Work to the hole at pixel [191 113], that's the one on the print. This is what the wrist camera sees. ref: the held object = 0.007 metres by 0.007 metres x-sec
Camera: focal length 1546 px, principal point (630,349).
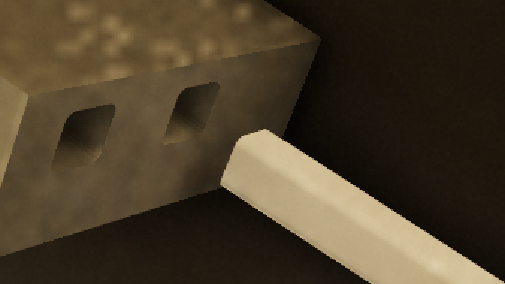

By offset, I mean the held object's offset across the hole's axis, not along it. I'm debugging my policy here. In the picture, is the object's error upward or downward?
Downward
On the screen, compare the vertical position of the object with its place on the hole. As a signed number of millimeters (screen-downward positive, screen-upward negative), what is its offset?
+0.8 mm
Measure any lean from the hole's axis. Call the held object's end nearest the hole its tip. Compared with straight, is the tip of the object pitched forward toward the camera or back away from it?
The tip is pitched forward toward the camera.
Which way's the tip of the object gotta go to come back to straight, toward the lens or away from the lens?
Away
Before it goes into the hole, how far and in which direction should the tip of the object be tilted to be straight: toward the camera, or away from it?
3° away from the camera
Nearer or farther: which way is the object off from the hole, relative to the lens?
Farther
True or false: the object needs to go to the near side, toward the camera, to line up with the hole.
True
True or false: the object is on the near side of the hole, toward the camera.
False
